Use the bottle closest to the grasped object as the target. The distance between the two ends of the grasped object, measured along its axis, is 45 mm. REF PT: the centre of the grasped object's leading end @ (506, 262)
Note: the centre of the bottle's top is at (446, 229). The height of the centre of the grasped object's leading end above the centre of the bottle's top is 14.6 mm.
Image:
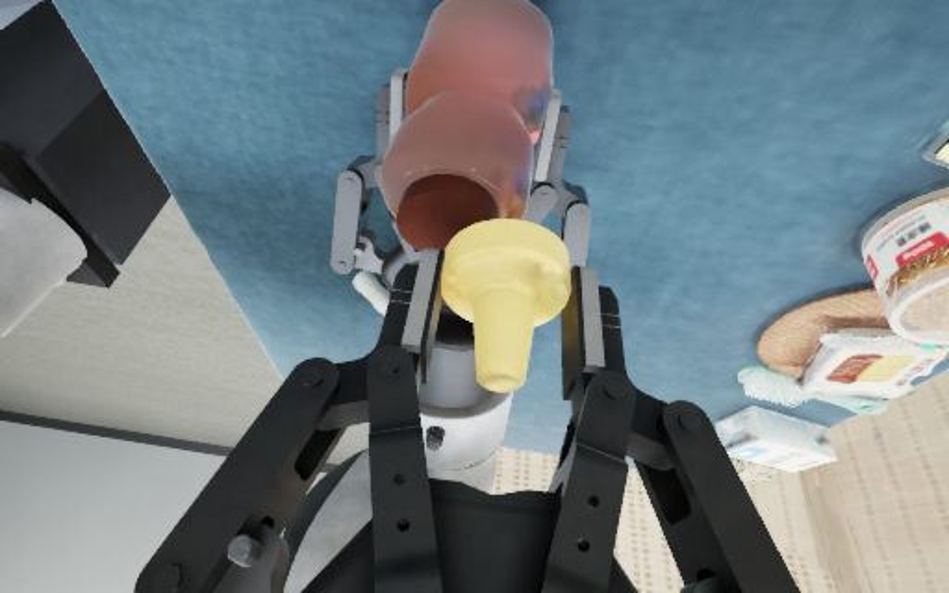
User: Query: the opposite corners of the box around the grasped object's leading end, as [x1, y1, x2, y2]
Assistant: [444, 218, 569, 299]
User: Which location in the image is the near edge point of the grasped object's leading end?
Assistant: (518, 218)
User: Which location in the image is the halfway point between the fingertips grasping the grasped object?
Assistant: (504, 287)
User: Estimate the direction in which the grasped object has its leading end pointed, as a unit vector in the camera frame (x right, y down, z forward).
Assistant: [0.08, -0.81, 0.58]
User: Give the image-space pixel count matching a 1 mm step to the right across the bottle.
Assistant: 2.8
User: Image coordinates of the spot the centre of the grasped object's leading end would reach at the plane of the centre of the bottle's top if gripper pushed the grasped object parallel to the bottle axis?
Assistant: (510, 230)
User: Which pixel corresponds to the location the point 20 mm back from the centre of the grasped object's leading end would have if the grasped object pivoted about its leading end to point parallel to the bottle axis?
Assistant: (500, 312)
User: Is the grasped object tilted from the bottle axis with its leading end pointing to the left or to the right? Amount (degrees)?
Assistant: Left, 3°
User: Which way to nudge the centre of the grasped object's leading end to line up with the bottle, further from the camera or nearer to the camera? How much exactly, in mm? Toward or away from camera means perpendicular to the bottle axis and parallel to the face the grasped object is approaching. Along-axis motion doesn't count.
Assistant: Further, 5.8 mm
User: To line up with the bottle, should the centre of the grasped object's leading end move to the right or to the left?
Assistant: Left
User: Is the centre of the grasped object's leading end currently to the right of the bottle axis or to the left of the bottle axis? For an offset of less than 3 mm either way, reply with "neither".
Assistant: Right
